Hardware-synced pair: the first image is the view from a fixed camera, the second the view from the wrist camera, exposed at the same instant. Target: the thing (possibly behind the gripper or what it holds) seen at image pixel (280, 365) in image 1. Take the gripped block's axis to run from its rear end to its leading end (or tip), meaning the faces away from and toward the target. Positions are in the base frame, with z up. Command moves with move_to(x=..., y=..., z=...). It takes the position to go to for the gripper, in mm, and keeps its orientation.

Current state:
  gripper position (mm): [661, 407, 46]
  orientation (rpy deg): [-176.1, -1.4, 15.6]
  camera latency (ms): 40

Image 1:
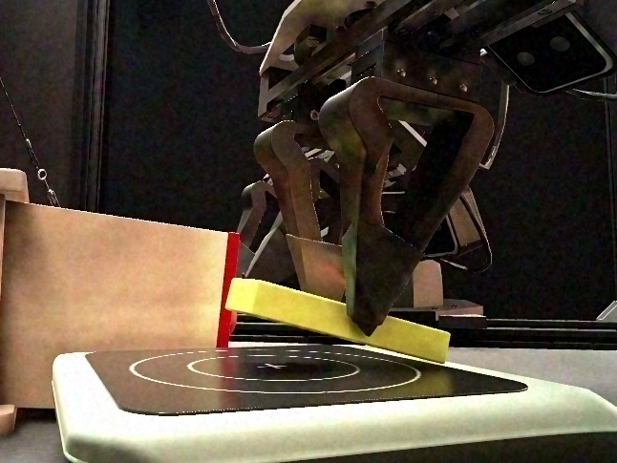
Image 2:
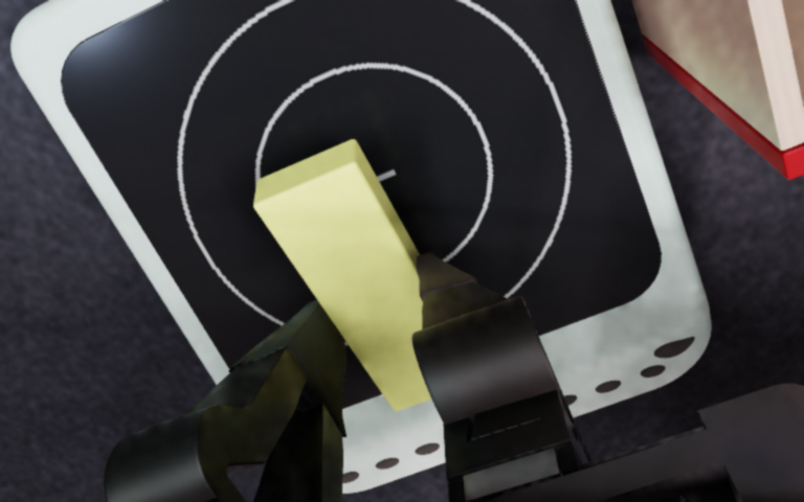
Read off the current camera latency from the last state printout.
40 ms

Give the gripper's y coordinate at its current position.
407 mm

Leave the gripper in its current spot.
move_to(x=661, y=407, z=46)
